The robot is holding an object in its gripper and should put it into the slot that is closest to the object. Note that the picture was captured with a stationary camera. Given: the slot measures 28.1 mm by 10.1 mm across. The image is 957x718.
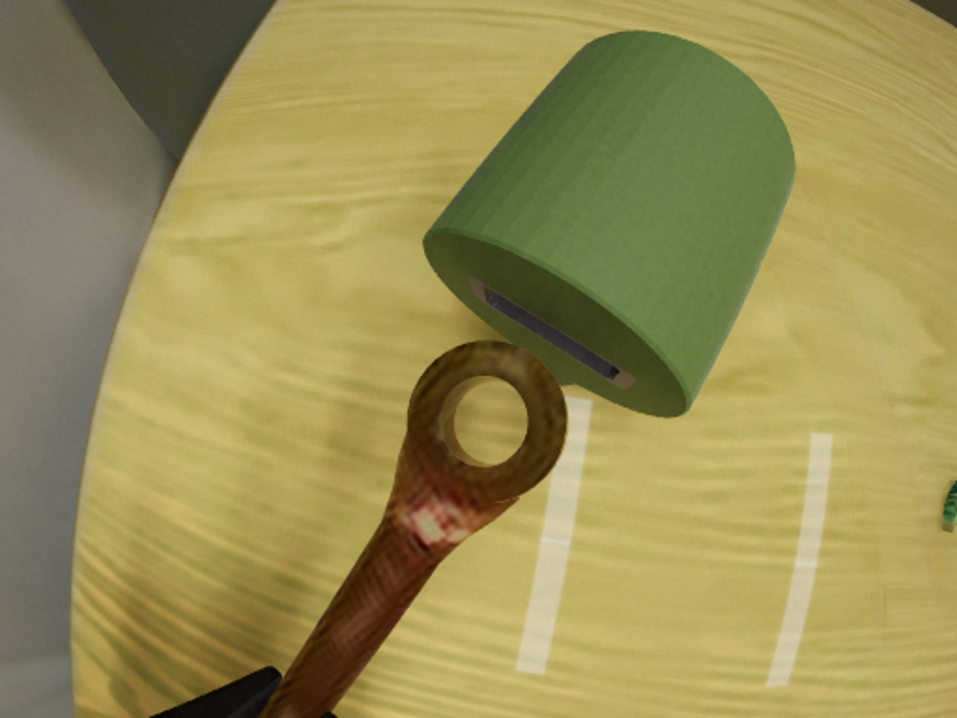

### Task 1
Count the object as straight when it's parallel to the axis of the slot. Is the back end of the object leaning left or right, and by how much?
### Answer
Right, 1.6°
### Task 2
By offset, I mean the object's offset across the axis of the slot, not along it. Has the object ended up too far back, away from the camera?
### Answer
No
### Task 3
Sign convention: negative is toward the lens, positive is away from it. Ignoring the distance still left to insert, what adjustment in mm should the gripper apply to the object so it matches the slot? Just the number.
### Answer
3.7
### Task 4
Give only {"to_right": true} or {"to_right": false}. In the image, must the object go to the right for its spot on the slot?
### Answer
{"to_right": true}
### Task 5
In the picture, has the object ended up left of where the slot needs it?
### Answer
Yes
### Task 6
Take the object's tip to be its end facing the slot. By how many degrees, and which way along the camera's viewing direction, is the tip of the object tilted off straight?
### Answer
6.5° toward the camera
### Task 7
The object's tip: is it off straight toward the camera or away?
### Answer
Toward, by 6.5°.
